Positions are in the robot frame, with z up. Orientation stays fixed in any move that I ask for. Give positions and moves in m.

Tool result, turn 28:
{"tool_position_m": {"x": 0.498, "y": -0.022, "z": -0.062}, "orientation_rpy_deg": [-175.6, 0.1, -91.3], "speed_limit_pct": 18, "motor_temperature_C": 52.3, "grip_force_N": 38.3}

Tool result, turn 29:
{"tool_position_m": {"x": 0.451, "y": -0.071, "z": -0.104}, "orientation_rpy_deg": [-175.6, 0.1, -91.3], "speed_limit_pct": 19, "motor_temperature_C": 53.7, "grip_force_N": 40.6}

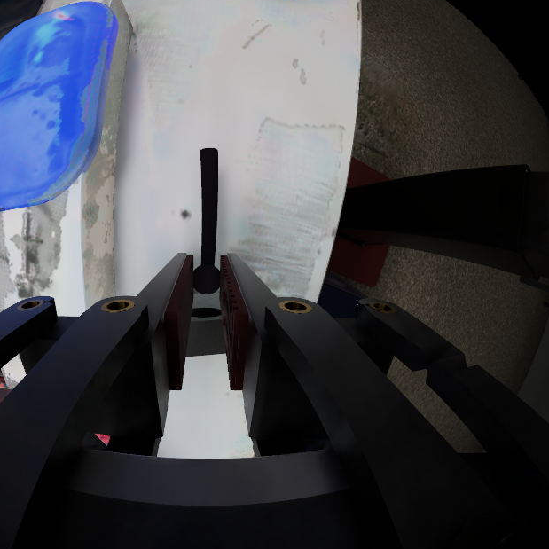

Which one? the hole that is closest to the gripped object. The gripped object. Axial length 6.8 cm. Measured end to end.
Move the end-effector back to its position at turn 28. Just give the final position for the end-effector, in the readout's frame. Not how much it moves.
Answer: {"x": 0.498, "y": -0.022, "z": -0.062}

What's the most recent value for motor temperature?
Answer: 53.7 C

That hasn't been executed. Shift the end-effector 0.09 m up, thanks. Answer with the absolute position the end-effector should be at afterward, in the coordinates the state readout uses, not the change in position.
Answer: {"x": 0.451, "y": -0.071, "z": -0.014}
